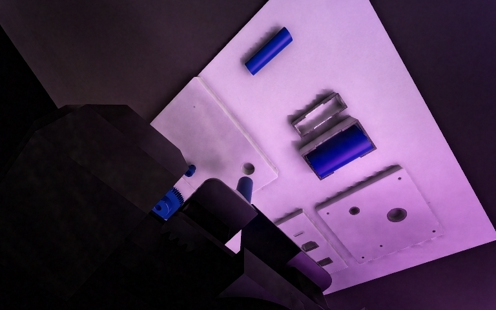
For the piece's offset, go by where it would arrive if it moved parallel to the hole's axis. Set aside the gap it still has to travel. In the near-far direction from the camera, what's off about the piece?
It's too near the camera.
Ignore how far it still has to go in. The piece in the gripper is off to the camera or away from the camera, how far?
To the camera, 3.3 mm.
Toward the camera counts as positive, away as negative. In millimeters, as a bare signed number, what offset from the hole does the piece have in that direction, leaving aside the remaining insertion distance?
3.3
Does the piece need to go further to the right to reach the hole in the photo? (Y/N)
N
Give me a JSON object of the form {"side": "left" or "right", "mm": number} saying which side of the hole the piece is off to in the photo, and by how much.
{"side": "right", "mm": 2.7}
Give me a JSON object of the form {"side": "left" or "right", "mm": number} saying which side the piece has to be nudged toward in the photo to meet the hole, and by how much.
{"side": "left", "mm": 2.7}
